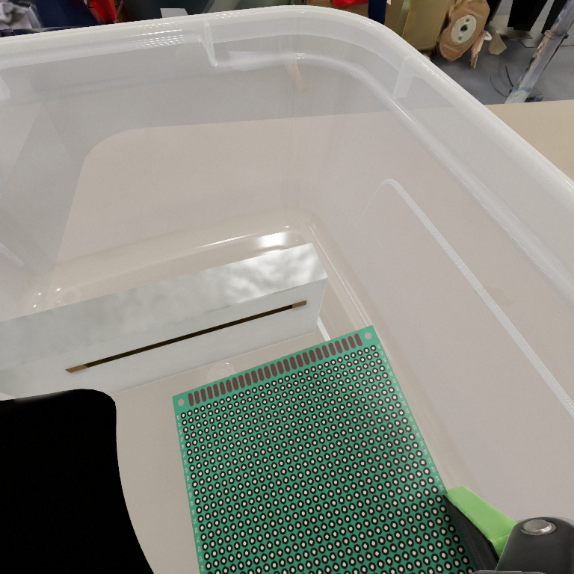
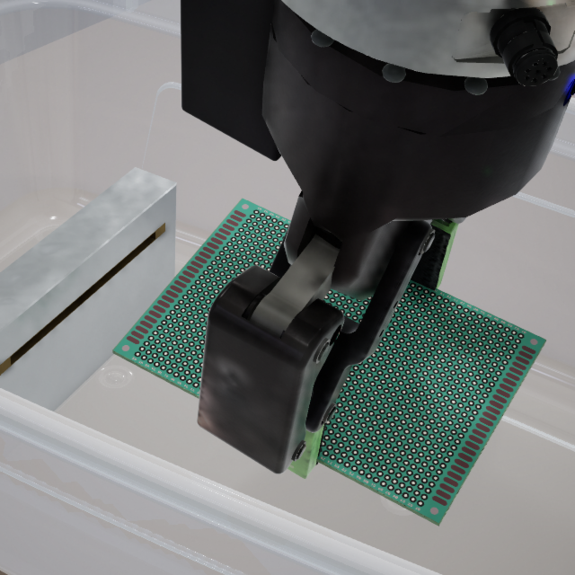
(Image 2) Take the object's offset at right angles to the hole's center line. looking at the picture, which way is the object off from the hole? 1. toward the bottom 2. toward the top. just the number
2
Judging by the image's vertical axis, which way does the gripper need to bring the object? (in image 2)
Down
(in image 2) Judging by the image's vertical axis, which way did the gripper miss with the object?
Up
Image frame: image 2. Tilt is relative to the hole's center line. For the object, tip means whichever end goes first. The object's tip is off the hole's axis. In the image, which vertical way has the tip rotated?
Up
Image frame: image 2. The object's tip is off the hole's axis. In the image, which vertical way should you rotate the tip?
Down
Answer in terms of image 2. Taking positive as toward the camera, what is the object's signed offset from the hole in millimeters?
-17.1 mm
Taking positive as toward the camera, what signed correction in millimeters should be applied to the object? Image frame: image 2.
+17.1 mm
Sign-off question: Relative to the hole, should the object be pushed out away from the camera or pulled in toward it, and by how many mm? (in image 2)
In toward the camera, 17.1 mm
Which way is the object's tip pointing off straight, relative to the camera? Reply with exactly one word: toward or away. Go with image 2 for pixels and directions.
toward
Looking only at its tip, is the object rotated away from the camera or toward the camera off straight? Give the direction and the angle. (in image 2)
Toward the camera, 3°
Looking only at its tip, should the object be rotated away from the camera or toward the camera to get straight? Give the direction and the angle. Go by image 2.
Away from the camera, 3°
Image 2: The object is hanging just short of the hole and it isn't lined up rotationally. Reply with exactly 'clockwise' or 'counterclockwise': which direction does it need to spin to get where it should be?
clockwise
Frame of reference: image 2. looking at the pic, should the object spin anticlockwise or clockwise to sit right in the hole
clockwise
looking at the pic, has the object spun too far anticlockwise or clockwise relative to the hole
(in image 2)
anticlockwise
